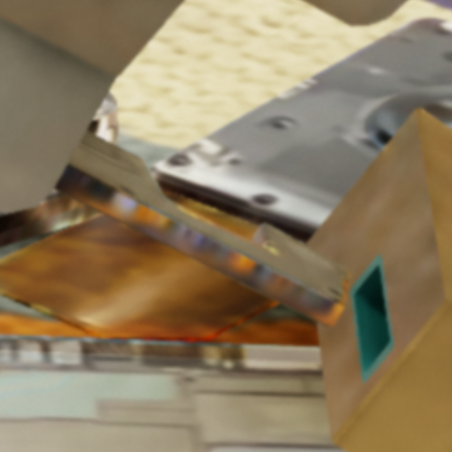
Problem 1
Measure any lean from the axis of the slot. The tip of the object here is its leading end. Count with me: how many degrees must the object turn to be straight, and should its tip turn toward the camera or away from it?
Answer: 7.0 degrees, away from the camera.
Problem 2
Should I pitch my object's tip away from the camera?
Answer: Yes.
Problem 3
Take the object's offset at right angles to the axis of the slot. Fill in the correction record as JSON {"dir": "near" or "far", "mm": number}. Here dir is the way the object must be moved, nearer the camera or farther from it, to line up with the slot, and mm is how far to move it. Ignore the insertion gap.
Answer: {"dir": "far", "mm": 5}
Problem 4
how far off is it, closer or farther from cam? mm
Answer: closer, 5 mm
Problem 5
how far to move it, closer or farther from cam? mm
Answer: farther, 5 mm
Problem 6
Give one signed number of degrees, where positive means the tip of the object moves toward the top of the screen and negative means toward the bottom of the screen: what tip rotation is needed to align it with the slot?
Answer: -5.9
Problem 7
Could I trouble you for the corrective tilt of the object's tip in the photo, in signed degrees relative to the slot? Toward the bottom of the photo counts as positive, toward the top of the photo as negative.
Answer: +5.9°
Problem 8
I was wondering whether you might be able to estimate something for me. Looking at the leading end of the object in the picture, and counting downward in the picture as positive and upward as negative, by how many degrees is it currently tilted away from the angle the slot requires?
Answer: -5.9°
